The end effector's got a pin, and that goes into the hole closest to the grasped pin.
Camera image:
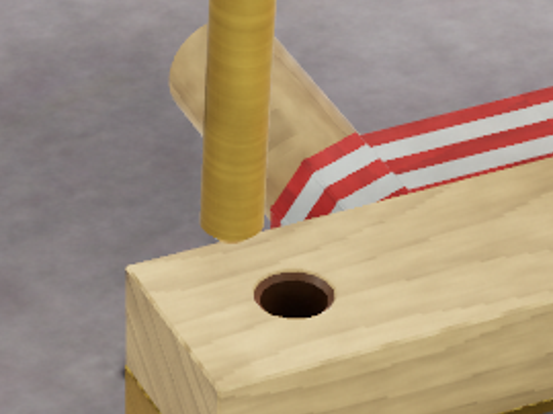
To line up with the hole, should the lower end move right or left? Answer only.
Right
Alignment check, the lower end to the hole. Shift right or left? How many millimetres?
Right, 6 mm
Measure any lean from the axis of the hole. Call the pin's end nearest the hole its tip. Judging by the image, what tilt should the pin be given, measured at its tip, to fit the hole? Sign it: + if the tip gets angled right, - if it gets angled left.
2°
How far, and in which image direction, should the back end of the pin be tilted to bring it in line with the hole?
2° to the left
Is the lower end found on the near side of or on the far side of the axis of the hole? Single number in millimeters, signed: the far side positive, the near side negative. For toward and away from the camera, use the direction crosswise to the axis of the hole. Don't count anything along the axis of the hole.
-6
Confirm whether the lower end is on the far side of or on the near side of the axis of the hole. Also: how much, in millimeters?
Near side, 6 mm
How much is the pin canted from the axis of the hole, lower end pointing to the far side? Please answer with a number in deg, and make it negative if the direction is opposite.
+2
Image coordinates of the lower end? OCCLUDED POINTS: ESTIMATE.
(231, 233)
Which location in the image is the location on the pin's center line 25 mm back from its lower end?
(242, 9)
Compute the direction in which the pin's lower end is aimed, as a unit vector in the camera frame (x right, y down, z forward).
[-0.01, 0.80, 0.59]
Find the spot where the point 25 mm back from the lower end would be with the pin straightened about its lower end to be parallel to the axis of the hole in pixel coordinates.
(234, 4)
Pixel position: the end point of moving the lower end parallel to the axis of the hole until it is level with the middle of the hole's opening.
(229, 327)
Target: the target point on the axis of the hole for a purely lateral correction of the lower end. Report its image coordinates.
(296, 200)
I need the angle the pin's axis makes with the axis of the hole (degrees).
3°
